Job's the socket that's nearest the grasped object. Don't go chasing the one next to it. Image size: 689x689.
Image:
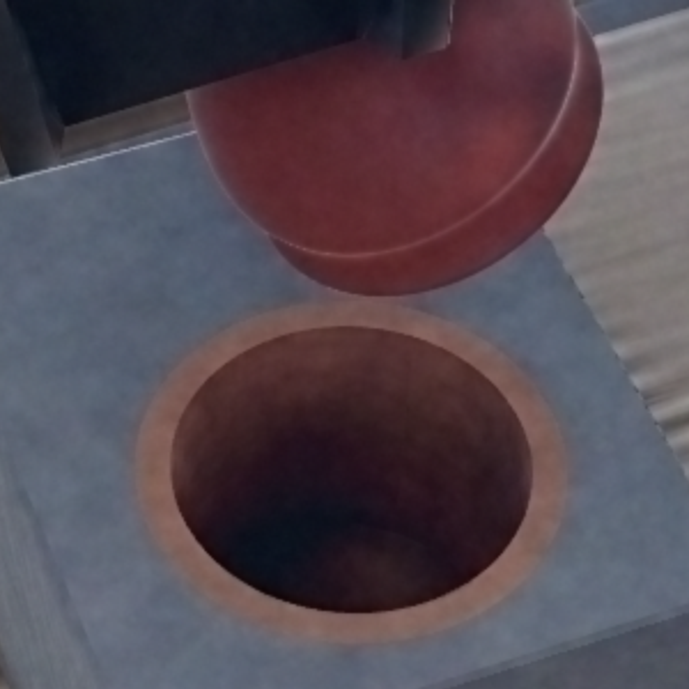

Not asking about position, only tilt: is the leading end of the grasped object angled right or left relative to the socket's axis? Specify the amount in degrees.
Right, 25°
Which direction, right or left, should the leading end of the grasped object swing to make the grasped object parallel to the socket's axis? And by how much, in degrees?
Left, 25°
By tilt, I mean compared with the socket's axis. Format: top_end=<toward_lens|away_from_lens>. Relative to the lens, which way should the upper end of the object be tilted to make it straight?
top_end=away_from_lens
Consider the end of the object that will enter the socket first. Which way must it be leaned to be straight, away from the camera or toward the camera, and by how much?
Toward the camera, 11°
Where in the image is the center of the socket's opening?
(351, 464)
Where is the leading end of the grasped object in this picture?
(428, 138)
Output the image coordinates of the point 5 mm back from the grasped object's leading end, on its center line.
(400, 95)
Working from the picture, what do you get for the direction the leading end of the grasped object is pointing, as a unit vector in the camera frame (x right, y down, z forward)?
[0.41, 0.36, 0.84]
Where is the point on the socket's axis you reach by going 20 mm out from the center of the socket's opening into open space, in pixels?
(363, 290)
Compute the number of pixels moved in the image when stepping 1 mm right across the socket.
12.9
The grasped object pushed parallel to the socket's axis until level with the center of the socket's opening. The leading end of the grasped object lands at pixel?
(397, 473)
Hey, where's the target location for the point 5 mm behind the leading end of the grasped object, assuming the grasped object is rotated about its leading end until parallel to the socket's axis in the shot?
(434, 82)
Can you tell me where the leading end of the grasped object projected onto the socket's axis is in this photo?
(374, 128)
